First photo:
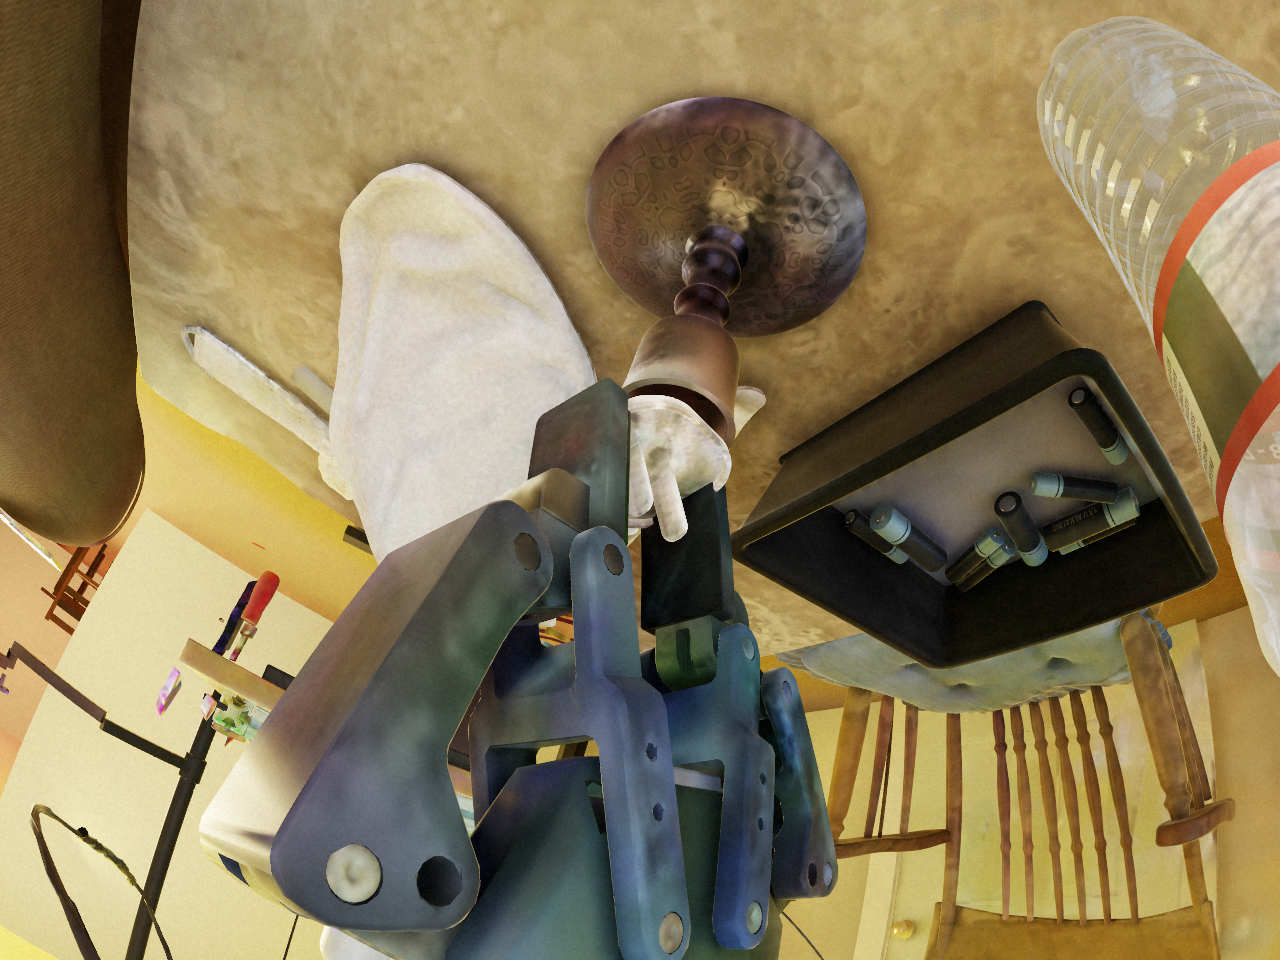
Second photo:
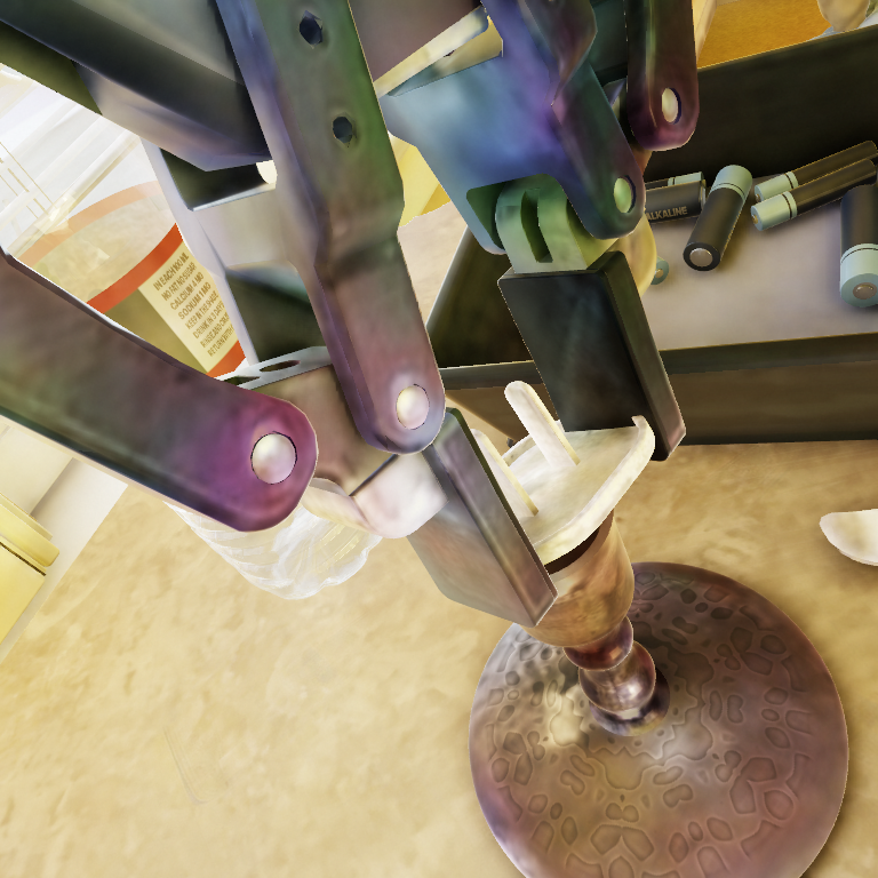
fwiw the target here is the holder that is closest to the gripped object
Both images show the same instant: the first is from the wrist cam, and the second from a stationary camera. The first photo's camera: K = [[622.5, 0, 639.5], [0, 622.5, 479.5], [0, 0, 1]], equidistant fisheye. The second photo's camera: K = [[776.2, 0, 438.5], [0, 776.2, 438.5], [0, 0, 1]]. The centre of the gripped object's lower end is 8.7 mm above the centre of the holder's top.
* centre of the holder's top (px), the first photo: (671, 424)
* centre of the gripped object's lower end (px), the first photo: (644, 462)
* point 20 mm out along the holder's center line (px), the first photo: (652, 493)
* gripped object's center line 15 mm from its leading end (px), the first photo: (656, 511)
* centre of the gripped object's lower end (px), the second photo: (550, 494)
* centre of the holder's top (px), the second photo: (533, 517)
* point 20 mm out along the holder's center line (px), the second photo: (496, 448)
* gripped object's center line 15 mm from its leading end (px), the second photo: (503, 426)
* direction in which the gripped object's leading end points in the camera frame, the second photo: [0.55, 0.77, 0.31]
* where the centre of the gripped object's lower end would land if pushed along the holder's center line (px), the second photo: (564, 523)
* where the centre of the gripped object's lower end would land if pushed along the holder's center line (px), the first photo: (653, 433)
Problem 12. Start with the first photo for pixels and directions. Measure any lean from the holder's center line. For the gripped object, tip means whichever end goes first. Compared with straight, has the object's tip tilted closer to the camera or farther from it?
Farther from the camera.
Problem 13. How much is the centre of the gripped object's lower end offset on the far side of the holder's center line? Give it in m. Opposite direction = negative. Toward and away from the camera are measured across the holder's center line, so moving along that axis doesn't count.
0.005
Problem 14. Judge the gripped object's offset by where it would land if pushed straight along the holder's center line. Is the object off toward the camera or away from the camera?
away from the camera
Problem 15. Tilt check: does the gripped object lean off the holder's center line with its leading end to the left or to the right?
left
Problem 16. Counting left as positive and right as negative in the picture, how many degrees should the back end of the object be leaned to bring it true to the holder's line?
21°
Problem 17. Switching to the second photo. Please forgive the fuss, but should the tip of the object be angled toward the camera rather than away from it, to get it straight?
No
